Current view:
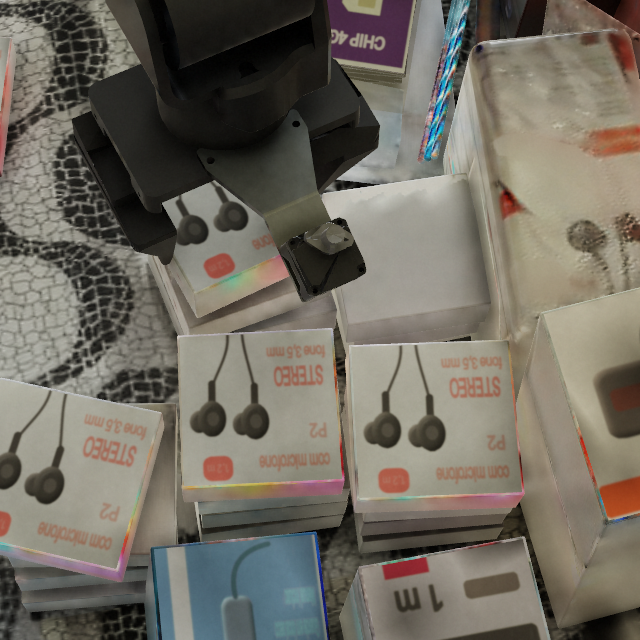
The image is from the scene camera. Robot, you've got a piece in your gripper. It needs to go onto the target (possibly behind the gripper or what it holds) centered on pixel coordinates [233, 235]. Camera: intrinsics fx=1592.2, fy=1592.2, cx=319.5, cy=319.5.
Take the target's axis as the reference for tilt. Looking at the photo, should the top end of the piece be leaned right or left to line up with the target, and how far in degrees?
Right, 3°
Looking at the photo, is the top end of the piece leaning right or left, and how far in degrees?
Left, 3°
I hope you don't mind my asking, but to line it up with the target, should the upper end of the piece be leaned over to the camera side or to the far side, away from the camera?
Camera side
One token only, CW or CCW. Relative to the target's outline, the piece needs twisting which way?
CW
